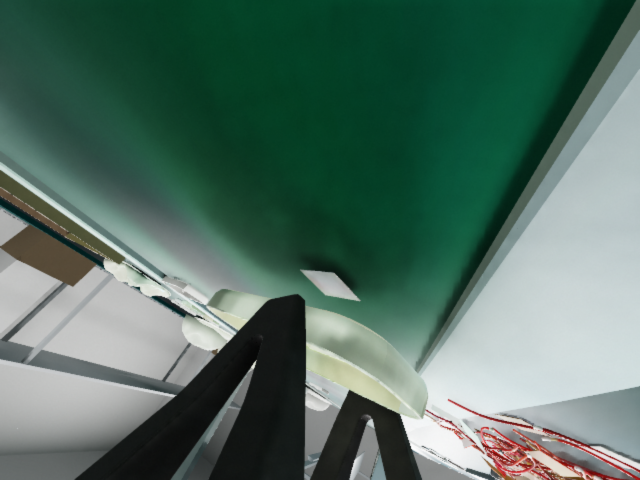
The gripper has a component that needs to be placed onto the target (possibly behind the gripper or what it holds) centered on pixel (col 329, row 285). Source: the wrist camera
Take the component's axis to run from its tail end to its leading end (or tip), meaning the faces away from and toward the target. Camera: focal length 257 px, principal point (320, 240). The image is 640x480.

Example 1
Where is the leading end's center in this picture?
(305, 328)

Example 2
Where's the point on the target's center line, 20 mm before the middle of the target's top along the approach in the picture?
(310, 323)

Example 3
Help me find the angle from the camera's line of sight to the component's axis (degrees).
79.1°

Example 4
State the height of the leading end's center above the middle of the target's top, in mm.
23 mm

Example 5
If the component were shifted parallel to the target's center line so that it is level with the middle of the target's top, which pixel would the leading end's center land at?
(328, 282)

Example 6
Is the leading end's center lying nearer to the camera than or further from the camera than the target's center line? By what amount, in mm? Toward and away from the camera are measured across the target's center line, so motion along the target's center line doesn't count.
Nearer, 3 mm

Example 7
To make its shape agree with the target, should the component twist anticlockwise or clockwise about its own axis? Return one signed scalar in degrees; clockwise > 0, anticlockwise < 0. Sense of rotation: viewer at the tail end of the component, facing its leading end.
0.0
